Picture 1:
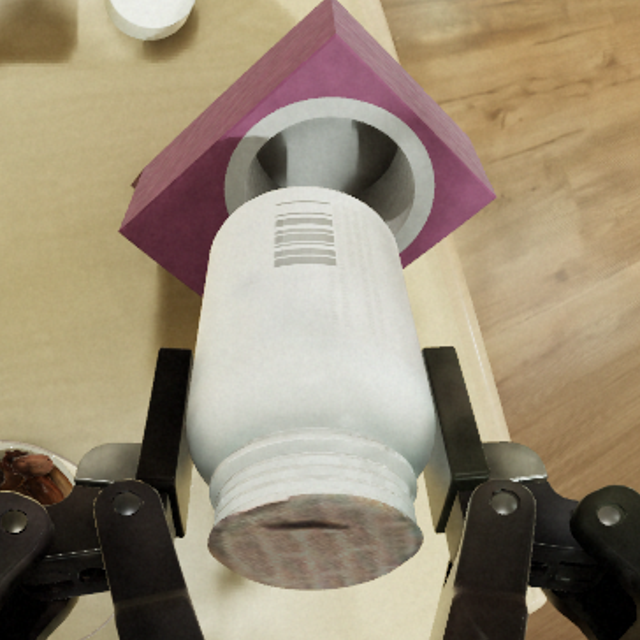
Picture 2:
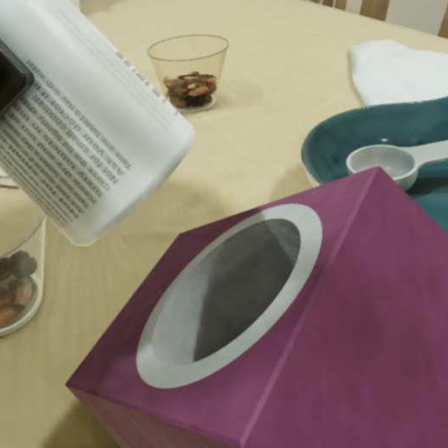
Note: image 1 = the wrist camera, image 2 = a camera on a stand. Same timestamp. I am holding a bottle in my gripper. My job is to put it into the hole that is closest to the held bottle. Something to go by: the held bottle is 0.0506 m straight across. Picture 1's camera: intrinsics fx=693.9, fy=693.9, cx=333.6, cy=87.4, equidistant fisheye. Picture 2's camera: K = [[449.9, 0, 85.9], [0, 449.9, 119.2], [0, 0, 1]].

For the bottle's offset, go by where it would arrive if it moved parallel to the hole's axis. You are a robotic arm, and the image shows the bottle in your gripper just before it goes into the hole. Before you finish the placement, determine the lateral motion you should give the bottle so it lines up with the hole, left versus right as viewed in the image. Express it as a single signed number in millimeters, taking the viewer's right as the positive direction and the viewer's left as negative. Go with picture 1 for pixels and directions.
+8 mm
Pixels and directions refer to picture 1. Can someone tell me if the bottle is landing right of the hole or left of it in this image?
It's landing left of it.
